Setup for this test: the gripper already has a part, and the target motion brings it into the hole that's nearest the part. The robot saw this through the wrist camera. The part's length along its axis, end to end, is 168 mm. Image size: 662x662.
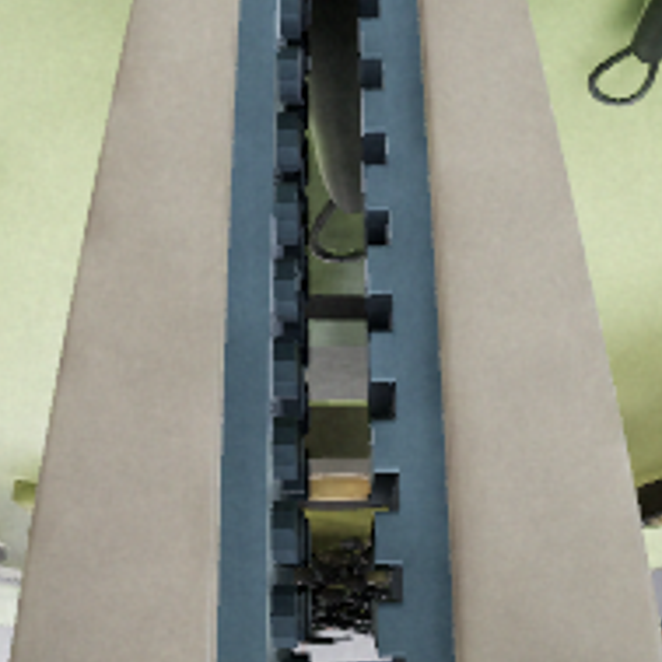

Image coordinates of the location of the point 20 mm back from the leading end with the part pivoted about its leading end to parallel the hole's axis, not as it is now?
(348, 186)
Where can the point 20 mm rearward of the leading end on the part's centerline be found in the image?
(346, 203)
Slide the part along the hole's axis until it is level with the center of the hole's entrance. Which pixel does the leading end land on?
(340, 267)
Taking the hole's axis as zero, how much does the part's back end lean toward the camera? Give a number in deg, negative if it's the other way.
+6
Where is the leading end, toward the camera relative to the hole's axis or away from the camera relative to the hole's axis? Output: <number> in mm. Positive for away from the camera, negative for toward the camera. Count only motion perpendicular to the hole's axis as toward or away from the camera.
+6.1
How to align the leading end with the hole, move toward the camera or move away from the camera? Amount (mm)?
toward, 6.1 mm
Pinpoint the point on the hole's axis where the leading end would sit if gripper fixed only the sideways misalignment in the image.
(338, 300)
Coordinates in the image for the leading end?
(341, 259)
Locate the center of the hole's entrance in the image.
(337, 307)
